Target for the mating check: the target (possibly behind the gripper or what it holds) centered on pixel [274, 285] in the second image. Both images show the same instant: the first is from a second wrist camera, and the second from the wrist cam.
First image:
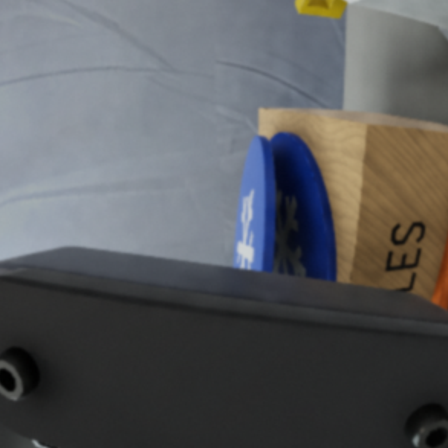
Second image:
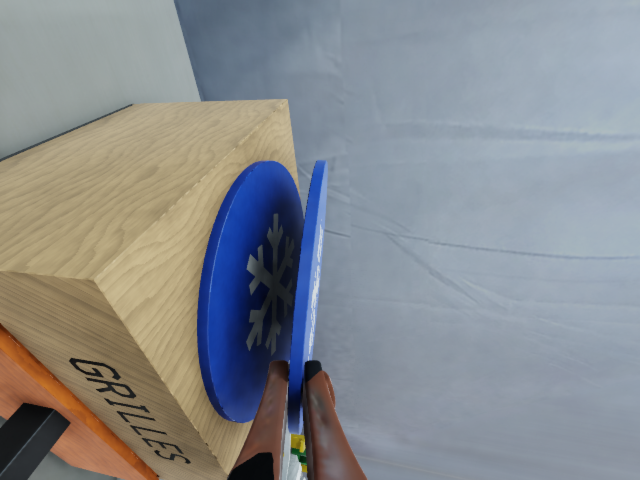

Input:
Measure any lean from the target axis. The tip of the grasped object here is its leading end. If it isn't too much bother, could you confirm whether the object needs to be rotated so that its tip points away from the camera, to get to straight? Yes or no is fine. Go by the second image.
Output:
Yes

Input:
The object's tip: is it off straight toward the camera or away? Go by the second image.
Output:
Toward, by 10°.

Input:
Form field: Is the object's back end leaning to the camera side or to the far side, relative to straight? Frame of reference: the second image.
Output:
The back end leans 10° to the far side.

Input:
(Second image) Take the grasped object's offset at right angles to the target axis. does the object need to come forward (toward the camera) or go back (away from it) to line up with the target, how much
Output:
back, 2 mm
